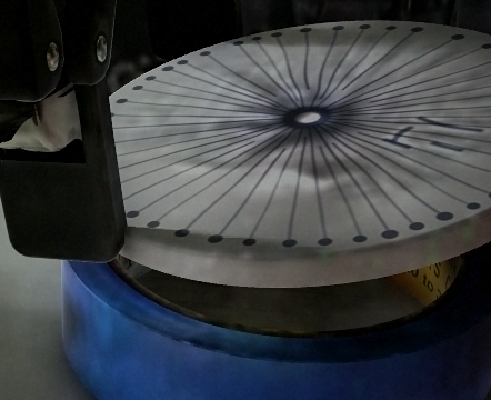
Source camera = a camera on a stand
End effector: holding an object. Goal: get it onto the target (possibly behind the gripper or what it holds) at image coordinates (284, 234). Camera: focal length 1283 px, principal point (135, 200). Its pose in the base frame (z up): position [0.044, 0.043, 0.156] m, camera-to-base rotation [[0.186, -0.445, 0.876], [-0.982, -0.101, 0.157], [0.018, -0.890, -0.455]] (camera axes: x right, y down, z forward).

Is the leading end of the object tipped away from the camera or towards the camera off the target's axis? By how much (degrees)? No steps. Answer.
4 degrees away
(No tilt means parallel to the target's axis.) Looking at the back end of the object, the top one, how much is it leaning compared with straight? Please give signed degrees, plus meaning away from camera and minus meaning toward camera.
-4°
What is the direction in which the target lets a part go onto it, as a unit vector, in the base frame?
[0.00, 0.00, -1.00]
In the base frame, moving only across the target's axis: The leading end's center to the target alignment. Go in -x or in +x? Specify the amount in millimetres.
0.9 mm -x
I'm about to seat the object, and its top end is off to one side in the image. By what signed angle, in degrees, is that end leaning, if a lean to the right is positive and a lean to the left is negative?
-10°
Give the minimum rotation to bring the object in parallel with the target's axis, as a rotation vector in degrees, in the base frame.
[10, 4, 0]
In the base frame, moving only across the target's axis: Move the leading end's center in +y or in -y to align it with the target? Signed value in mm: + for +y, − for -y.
5.4
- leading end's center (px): (317, 151)
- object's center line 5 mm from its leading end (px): (314, 130)
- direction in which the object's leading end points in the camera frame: [0.17, 0.86, 0.48]
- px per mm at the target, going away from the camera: 2.2
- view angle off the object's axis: 62 degrees
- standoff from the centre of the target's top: 19.7 mm
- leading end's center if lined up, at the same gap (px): (290, 151)
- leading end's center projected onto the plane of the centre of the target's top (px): (309, 235)
